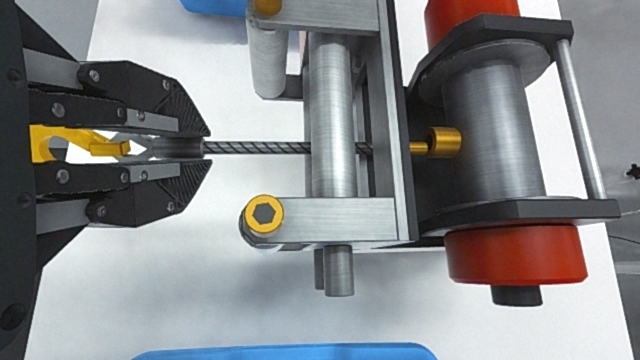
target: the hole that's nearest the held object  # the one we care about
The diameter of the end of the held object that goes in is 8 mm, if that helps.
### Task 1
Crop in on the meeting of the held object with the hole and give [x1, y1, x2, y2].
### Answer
[370, 100, 470, 200]
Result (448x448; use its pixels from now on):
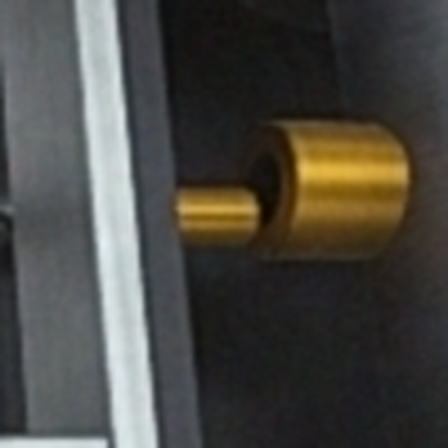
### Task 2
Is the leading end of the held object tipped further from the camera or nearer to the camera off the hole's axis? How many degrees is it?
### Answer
1 degree further
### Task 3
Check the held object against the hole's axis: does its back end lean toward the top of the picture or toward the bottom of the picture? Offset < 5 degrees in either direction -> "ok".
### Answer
ok
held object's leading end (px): (248, 216)
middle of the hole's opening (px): (264, 190)
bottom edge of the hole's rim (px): (263, 222)
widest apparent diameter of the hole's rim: 64 px
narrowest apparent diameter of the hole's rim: 29 px
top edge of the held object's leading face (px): (249, 189)
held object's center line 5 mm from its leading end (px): (216, 216)
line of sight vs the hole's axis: 64 degrees
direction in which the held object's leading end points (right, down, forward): [0.99, -0.01, 0.15]
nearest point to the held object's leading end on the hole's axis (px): (250, 189)
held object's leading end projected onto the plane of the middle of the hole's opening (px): (263, 217)
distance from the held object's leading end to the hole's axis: 4.0 mm
